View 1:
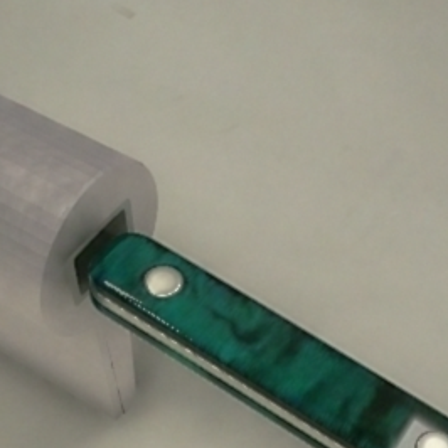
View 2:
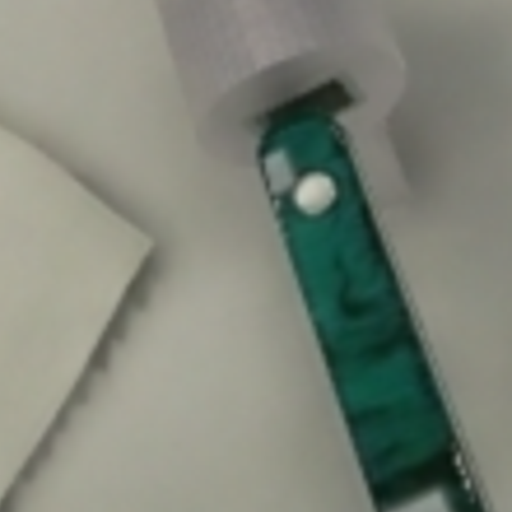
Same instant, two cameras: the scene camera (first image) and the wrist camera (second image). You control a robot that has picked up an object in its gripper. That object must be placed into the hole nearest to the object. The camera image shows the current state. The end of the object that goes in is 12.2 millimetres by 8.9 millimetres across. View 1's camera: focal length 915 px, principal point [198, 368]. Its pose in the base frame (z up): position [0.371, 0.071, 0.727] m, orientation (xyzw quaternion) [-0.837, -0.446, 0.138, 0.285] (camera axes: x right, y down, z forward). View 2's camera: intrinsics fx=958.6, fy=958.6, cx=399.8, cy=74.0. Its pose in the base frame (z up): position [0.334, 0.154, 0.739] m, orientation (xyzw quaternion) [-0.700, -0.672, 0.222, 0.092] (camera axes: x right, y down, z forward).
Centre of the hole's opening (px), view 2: [305, 110]
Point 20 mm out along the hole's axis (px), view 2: [353, 238]
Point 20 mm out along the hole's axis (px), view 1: [207, 308]
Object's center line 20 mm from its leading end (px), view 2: [344, 255]
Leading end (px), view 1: [101, 260]
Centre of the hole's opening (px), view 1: [102, 252]
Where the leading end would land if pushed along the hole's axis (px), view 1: [95, 257]
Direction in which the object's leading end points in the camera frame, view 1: [-0.81, -0.52, 0.26]
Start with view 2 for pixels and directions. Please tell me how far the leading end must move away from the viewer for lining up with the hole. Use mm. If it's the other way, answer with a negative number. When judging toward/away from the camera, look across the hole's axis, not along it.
+0.1
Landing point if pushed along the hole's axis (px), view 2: [293, 114]
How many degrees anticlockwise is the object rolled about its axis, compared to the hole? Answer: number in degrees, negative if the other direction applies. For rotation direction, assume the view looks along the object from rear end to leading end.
0
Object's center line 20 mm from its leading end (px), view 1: [205, 325]
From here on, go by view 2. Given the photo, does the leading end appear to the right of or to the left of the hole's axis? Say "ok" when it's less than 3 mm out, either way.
ok
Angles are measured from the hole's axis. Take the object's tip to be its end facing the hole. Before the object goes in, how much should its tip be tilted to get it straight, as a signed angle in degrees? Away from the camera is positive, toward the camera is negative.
+5°
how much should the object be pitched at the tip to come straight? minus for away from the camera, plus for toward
-5°
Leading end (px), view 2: [295, 121]
